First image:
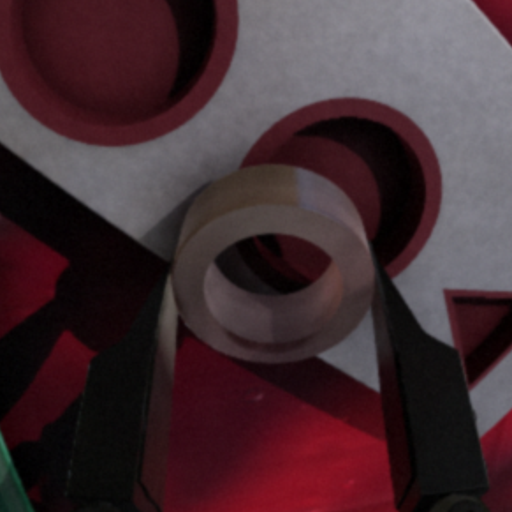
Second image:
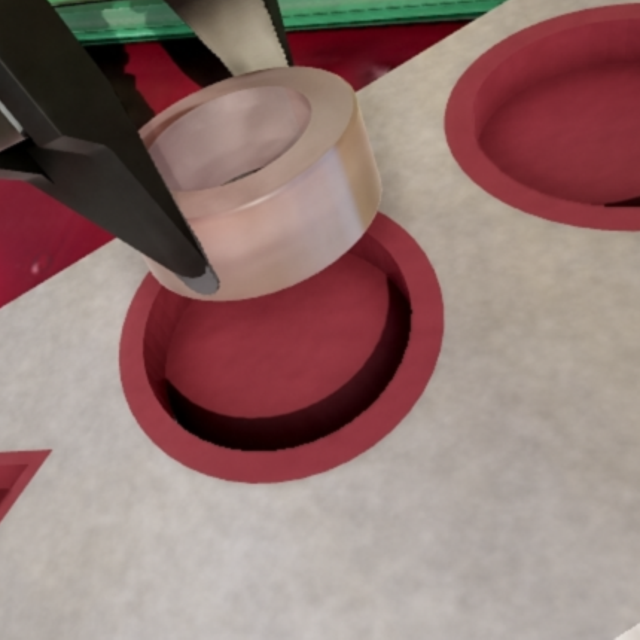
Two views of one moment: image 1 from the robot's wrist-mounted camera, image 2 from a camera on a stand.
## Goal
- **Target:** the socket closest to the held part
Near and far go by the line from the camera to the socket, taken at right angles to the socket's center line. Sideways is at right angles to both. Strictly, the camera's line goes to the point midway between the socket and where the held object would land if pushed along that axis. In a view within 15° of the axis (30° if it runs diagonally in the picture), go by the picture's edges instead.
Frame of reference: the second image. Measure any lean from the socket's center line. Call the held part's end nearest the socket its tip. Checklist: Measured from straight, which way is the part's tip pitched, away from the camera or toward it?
The tip is pitched 11° toward the camera.
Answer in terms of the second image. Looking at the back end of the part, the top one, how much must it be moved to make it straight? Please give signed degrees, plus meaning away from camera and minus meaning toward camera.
-11°
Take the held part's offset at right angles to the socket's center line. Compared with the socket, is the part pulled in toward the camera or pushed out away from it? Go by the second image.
Pushed out
